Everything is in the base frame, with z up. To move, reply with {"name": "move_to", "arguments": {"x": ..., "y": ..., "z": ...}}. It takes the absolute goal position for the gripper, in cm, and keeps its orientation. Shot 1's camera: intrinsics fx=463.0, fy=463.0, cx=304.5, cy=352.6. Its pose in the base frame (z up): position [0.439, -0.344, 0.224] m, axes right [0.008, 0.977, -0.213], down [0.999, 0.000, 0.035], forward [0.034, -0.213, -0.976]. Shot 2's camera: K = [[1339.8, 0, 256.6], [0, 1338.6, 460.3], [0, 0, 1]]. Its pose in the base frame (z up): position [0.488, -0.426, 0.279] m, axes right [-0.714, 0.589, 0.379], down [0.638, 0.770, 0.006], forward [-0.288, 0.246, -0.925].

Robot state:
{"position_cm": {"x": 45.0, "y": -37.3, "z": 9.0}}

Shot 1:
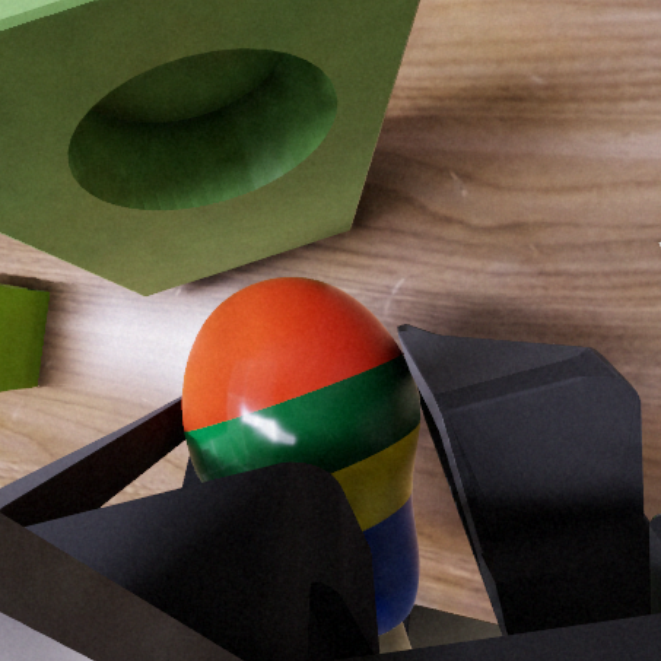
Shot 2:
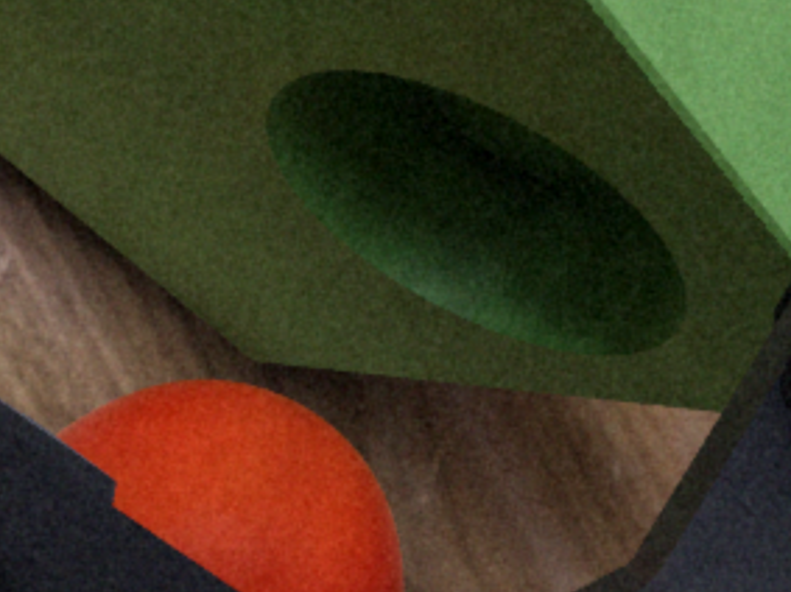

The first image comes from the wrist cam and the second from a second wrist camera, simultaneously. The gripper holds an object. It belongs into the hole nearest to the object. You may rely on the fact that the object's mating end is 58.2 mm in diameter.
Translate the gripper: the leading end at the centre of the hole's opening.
{"name": "move_to", "arguments": {"x": 41.9, "y": -38.0, "z": 10.3}}
